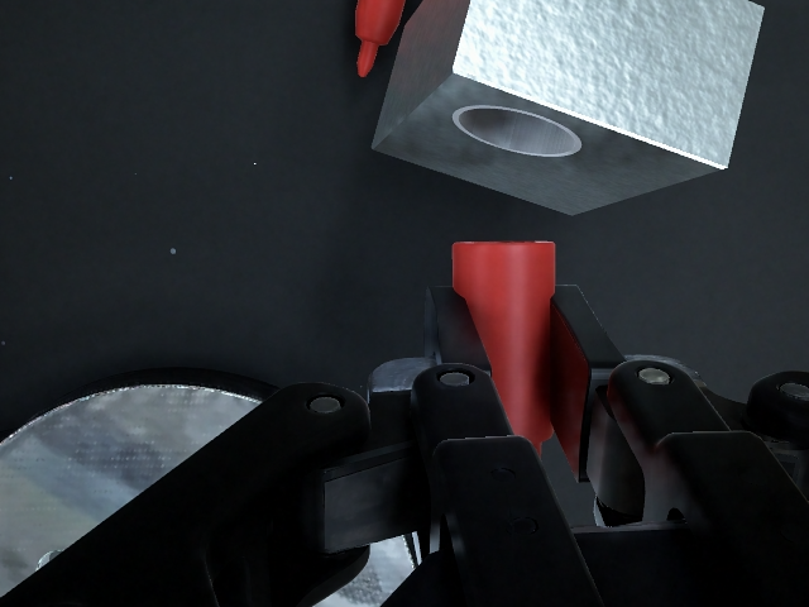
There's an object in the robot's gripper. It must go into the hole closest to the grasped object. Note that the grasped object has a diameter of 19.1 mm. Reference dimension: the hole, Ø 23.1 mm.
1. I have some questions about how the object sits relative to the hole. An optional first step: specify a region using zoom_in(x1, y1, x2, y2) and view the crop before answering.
zoom_in(370, 20, 790, 440)
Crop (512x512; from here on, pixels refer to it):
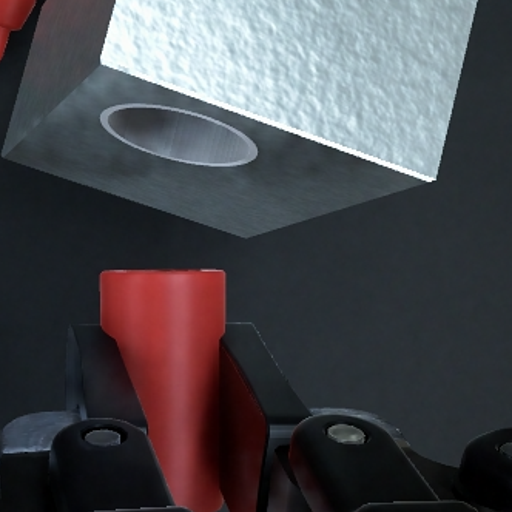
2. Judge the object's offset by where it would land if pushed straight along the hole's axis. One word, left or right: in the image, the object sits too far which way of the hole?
right
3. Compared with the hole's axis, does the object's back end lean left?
no
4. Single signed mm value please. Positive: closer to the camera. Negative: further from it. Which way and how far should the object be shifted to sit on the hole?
-4
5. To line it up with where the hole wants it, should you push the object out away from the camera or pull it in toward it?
Push out
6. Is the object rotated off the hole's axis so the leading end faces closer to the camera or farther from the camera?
closer
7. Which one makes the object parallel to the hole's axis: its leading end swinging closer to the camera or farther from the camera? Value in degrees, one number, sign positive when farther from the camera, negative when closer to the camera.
+12.4
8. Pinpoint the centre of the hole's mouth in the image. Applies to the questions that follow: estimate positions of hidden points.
(178, 136)
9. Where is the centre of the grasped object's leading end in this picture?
(162, 270)
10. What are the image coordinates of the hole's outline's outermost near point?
(183, 112)
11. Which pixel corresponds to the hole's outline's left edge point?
(107, 119)
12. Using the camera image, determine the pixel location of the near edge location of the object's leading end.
(166, 272)
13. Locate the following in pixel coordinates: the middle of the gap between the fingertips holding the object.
(155, 378)
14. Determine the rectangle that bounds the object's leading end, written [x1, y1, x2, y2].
[100, 269, 225, 272]
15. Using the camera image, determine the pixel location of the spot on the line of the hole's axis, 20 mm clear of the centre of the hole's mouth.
(147, 256)
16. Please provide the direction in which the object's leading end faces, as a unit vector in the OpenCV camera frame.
[-0.01, -1.00, -0.09]
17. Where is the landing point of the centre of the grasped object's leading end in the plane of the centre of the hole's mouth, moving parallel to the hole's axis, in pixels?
(197, 132)
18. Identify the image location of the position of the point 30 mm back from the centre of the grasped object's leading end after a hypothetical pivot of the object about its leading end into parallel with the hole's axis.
(113, 461)
